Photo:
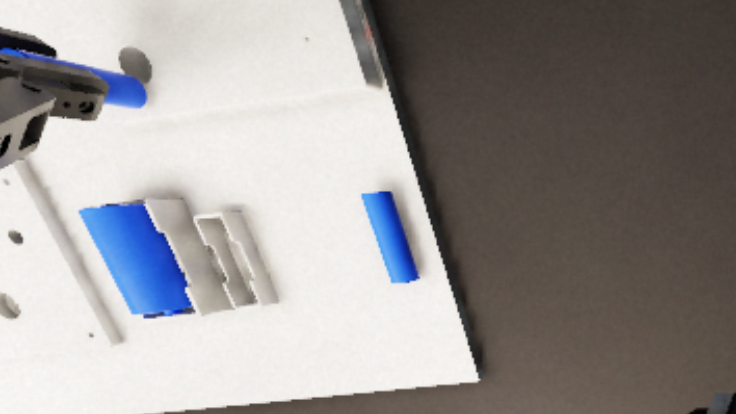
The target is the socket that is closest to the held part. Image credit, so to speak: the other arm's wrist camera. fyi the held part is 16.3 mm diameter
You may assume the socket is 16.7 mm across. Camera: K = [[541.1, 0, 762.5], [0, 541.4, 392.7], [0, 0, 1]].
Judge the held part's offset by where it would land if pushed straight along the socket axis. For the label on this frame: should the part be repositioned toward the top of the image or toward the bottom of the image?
Top
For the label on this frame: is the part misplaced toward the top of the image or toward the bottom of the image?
Bottom
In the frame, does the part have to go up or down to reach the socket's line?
It has to go up in the frame.
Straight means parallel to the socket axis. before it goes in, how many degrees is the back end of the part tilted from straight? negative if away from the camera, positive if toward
+6°
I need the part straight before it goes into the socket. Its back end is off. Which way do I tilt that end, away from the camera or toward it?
Away from the camera.
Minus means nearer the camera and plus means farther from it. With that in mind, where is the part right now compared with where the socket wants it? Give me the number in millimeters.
+2.8 mm
